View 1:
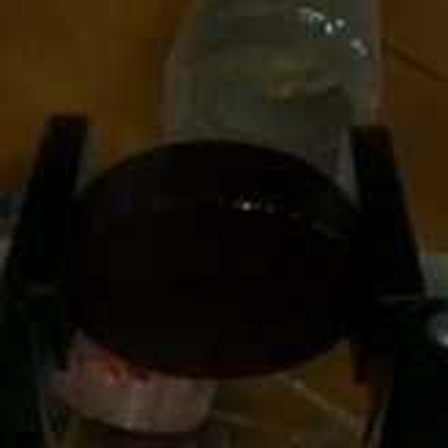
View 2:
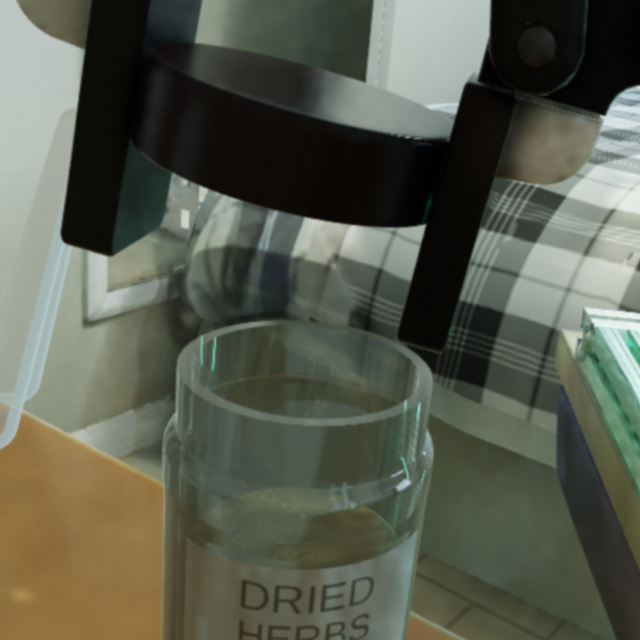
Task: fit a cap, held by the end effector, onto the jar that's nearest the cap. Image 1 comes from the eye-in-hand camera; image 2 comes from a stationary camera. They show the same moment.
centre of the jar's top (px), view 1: (266, 133)
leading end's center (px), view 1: (214, 243)
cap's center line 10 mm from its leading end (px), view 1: (213, 295)
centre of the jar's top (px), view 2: (308, 366)
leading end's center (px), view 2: (293, 171)
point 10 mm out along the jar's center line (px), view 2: (313, 305)
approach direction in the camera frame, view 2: [-0.15, 0.91, 0.38]
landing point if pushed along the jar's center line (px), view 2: (280, 356)
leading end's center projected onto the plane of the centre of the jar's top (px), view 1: (240, 121)
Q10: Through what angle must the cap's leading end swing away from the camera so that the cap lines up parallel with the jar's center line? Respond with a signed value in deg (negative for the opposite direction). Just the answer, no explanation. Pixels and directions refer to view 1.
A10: -1
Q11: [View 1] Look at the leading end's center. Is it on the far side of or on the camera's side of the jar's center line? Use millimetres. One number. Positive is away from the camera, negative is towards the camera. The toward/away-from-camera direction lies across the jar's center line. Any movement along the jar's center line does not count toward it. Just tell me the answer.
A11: -1.6
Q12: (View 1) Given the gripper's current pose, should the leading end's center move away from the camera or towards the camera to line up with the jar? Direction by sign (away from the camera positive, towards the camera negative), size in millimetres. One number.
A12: 1.6
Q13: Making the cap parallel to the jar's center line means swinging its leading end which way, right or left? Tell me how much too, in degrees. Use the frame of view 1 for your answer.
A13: right, 8°
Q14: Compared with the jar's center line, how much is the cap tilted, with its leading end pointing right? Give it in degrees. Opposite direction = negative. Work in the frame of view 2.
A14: -8
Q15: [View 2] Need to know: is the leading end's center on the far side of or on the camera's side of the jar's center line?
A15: far side
